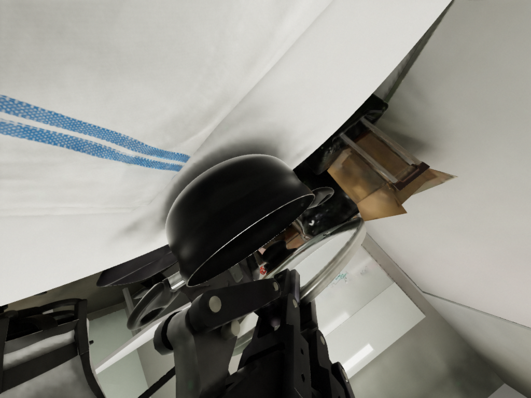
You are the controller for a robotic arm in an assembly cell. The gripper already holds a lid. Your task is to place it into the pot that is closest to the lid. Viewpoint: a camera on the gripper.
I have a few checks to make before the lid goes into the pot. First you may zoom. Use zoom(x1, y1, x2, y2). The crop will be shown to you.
zoom(70, 70, 350, 350)
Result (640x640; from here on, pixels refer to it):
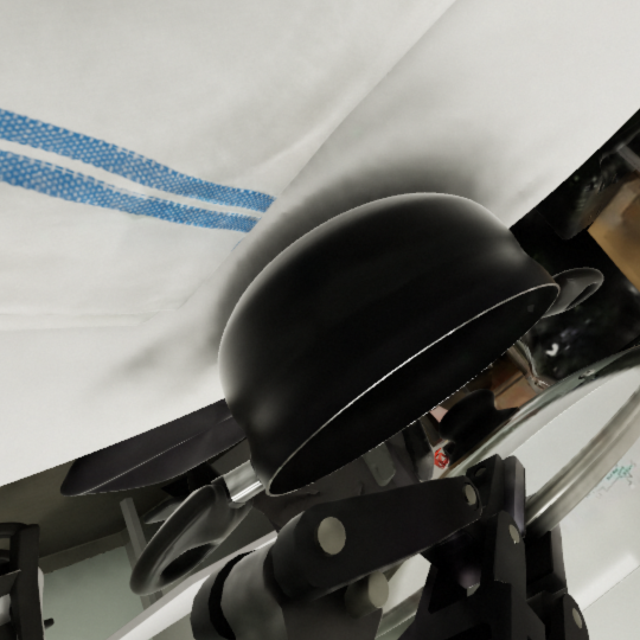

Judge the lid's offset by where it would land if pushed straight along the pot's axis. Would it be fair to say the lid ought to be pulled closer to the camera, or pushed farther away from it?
pushed

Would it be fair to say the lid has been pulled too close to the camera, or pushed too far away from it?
pulled

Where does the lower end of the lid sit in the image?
(457, 402)

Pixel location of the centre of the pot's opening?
(431, 389)

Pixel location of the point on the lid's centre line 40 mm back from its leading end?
(496, 452)

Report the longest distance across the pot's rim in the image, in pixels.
352 px

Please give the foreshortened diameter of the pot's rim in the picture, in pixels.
55 px

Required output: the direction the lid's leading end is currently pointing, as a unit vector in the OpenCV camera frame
[-0.61, -0.73, 0.31]

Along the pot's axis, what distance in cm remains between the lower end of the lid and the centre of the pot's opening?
2.1 cm

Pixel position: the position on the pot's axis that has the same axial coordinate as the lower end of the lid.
(446, 413)

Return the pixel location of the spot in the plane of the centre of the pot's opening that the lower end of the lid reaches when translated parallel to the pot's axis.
(440, 376)
